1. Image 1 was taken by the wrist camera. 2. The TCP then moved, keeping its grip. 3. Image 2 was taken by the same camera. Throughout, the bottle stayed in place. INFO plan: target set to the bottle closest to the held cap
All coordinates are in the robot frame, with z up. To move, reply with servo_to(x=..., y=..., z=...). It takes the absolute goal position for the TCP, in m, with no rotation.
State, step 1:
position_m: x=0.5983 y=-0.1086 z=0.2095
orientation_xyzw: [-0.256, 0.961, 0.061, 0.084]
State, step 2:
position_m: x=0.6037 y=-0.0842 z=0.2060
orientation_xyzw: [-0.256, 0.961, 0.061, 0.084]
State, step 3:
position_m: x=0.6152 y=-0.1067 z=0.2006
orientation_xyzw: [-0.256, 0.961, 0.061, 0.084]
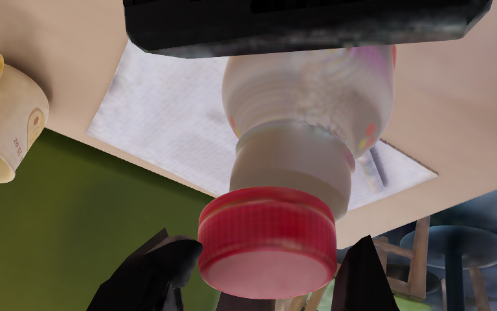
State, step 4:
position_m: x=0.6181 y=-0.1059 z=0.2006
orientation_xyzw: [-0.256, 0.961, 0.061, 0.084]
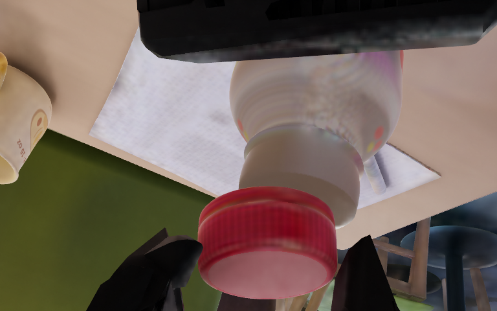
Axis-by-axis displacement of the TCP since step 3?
x=0.0029 y=0.0008 z=0.0000
